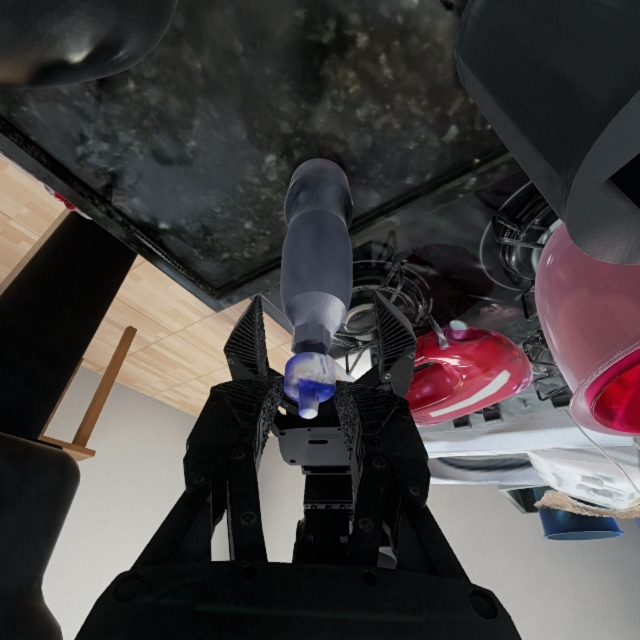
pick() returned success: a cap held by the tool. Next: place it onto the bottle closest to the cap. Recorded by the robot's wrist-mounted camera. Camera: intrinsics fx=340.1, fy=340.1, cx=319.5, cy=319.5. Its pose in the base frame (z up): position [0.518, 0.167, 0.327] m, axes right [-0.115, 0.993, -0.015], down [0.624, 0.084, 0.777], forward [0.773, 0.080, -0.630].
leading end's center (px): (310, 368)
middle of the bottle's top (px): (310, 349)
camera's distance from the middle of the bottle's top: 21.1 cm
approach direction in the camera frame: [0.02, -0.78, 0.63]

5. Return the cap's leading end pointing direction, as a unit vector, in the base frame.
[0.16, 0.02, -0.99]
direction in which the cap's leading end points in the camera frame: [0.02, -0.66, 0.75]

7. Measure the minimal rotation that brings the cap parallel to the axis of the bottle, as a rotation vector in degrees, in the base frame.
[-1, 9, 0]
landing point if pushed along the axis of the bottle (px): (311, 350)
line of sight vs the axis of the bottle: 56.0 degrees

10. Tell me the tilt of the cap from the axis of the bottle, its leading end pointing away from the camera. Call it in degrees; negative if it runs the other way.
9.3

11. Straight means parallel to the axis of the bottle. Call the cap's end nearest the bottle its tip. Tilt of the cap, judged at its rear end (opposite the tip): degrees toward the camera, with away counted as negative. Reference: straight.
9.3°
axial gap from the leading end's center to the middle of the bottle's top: 1.3 cm
